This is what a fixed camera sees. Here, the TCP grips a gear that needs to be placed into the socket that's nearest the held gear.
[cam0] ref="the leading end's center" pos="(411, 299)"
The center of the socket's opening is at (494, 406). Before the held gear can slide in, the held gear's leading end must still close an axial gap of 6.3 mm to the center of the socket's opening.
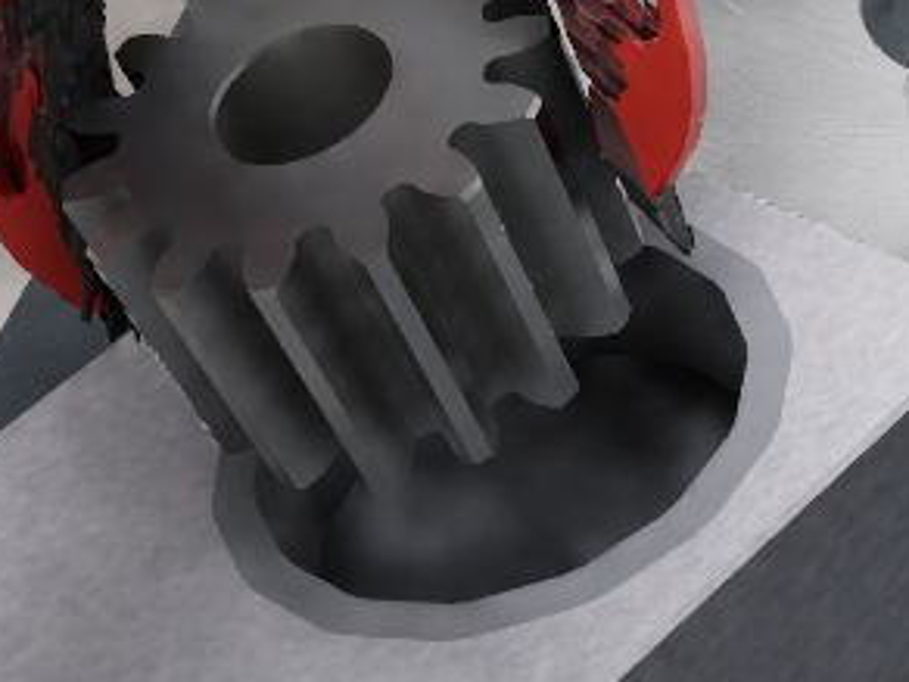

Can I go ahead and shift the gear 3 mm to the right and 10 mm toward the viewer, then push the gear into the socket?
No. Tilt the gear's top 3 deg to the right and 7 deg away from the viewer, pivoting on its leading end. Then make that move, and slide it straight in.
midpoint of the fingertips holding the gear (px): (374, 280)
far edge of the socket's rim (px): (432, 267)
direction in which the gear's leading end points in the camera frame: [0.31, 0.62, 0.73]
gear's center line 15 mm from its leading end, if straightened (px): (352, 166)
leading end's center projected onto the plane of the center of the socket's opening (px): (434, 350)
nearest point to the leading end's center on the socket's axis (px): (472, 353)
